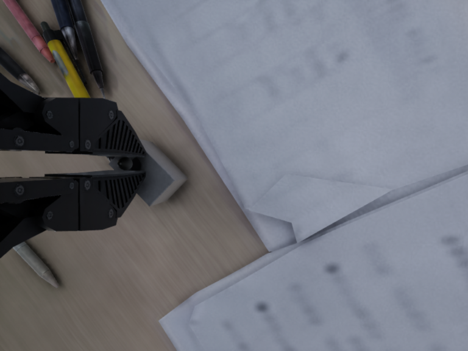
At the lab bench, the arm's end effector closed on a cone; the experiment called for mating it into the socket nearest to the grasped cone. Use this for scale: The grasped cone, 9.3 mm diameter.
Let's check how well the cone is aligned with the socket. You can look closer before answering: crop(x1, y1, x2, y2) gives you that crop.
crop(80, 110, 180, 210)
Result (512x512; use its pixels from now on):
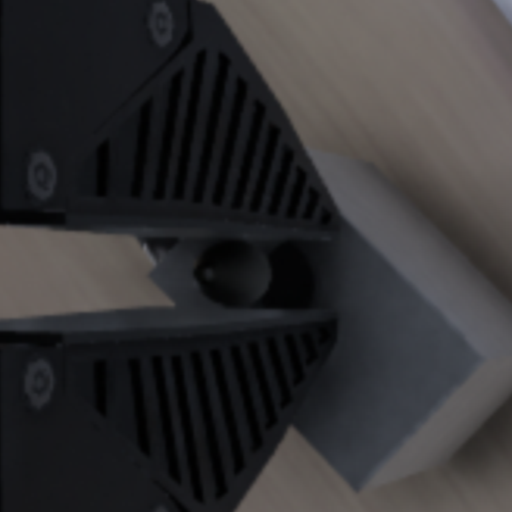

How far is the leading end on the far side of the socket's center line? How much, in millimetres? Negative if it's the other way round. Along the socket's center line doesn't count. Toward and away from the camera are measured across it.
3.6

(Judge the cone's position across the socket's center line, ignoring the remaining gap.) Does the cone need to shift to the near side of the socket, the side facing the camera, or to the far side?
near

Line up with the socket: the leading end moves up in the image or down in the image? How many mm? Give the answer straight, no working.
1.5 mm down

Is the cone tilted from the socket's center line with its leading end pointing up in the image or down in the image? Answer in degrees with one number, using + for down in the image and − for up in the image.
-1

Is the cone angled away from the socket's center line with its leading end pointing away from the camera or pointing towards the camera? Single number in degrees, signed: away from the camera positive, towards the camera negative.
16

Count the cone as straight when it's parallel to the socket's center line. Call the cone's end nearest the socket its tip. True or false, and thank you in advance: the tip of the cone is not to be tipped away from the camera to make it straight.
True

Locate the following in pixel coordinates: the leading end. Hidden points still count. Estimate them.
(235, 273)

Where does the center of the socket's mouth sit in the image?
(266, 284)

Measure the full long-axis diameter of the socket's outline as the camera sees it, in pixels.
100

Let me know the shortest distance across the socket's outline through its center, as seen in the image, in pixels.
95

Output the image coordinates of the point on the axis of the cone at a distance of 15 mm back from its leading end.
(212, 273)

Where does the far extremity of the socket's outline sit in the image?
(218, 283)

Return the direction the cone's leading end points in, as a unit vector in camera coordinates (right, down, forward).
[-0.17, -0.04, 0.98]

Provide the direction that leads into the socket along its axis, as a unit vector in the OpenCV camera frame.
[0.11, -0.03, 0.99]

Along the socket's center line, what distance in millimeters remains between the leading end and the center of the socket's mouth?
1.7 mm

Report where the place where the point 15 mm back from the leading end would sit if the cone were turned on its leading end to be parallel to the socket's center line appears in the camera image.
(179, 272)

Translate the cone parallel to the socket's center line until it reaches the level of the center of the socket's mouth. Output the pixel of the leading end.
(241, 273)
